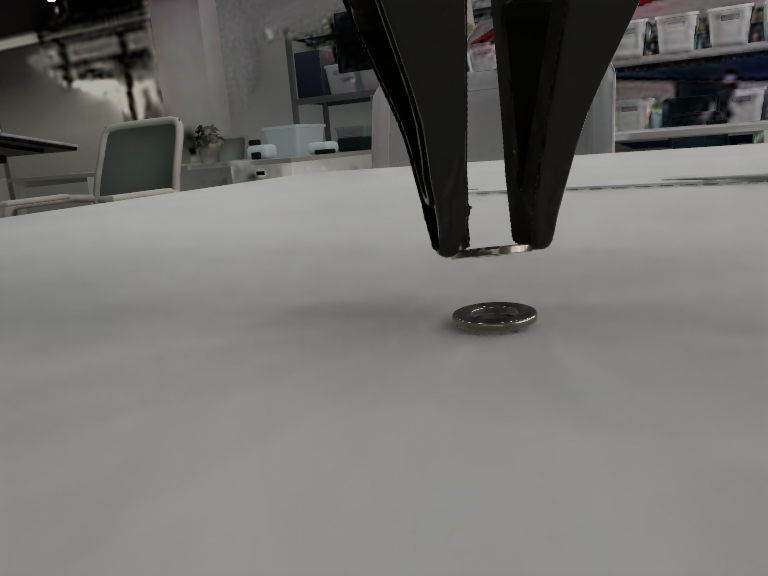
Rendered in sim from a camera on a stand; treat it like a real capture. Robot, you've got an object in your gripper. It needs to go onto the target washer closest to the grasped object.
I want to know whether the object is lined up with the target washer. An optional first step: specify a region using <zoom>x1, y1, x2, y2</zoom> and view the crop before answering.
<zoom>420, 220, 570, 370</zoom>
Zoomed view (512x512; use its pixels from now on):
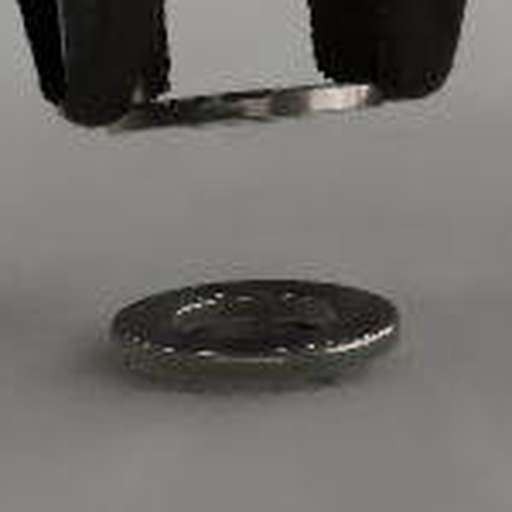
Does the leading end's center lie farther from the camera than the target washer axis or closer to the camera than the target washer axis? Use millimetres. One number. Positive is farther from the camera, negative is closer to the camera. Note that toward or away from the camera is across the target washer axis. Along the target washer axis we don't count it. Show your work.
Leading end at [243, 123], target washer at [253, 312]
Gap along the axis ≈ 11.5 mm
Pushed straight on, it lands at [250, 280]
Its miss has a component of 31.8 px farther from the camera
Scale that way ≈ 3.62 px/mm
Offset = 31.8 / 3.62 = 8.8 mm
Final answer: 8.8
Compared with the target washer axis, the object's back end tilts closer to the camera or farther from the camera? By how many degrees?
farther, 11 degrees
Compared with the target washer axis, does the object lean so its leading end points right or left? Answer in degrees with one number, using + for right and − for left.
3
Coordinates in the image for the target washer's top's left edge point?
[108, 317]
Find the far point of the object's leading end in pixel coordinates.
[244, 125]
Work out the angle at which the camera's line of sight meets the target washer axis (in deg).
75 degrees
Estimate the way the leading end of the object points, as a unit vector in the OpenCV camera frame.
[0.10, 0.99, 0.01]
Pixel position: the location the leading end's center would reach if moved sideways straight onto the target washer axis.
[245, 146]
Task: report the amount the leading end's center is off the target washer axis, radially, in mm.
8.8 mm
